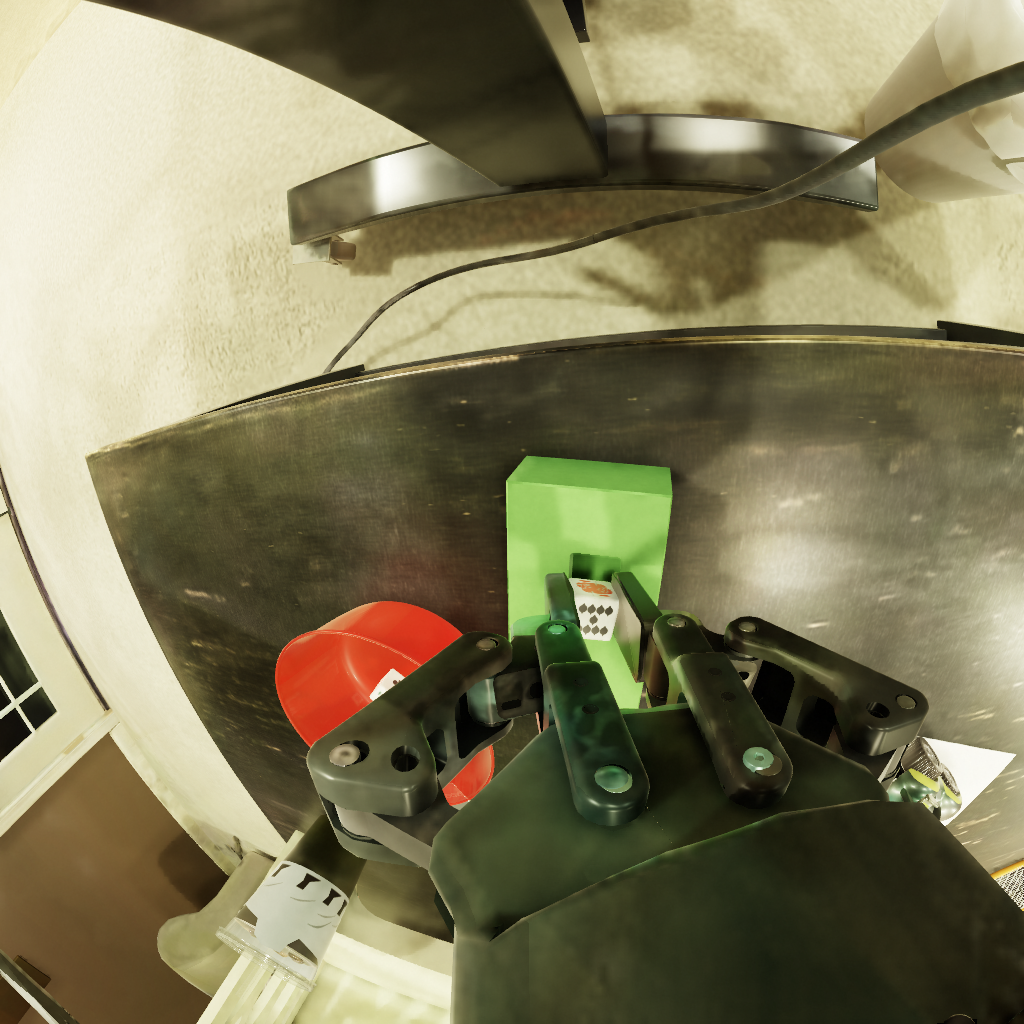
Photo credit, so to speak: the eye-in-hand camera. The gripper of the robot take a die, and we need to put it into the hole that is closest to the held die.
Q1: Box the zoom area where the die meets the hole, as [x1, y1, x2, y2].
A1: [530, 490, 670, 630]
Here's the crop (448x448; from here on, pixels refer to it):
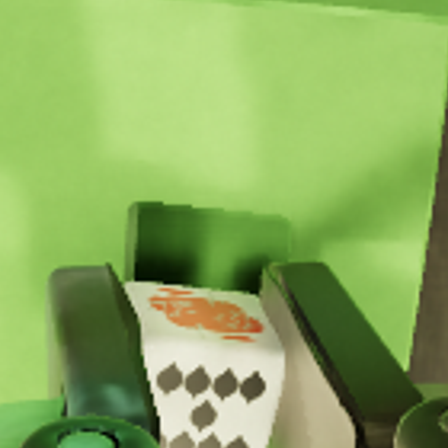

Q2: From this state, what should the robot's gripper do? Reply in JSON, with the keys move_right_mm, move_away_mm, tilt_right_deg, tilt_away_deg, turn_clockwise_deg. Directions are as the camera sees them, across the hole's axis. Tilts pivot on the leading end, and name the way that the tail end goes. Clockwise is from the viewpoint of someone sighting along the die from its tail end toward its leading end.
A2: {"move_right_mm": 1.1, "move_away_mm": -6.2, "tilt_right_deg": -15, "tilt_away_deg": 10, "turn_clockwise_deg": -8}

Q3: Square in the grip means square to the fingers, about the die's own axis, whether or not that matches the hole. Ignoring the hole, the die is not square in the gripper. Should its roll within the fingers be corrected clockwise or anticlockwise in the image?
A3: Anticlockwise
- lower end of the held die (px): (177, 348)
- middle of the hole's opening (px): (204, 280)
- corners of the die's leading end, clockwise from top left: (120, 275), (261, 291), (231, 417), (94, 404)
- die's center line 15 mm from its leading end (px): (200, 411)
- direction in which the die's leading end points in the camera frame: [-0.03, -0.27, 0.96]
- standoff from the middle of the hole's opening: 5.4 mm
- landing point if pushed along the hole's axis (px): (183, 323)
